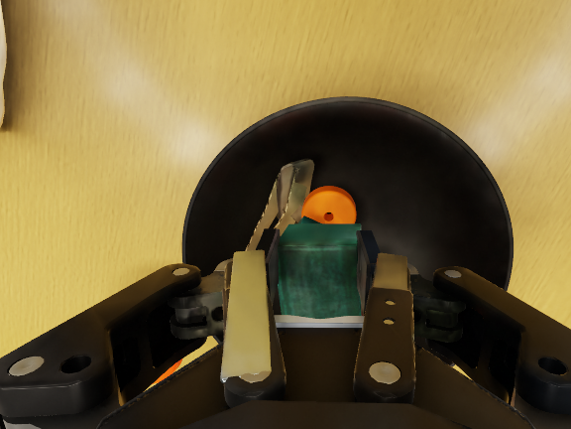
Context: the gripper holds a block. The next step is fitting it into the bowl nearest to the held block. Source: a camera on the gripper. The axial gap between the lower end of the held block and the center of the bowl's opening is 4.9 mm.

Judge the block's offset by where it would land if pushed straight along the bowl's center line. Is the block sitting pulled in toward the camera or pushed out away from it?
Pulled in toward the camera, 9 mm.
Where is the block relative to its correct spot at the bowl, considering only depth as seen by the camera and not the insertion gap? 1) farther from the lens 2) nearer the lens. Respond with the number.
2
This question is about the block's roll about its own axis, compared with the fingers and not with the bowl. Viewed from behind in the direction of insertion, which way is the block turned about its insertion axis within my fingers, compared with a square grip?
Anticlockwise
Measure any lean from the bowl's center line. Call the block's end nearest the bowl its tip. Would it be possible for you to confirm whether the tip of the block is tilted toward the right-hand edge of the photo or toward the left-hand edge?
It is tilted toward the right-hand edge.
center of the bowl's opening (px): (343, 271)
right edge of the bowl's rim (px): (507, 280)
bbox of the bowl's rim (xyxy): [186, 103, 508, 396]
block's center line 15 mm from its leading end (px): (324, 272)
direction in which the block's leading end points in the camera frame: [0.11, -0.34, 0.93]
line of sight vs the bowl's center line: 28°
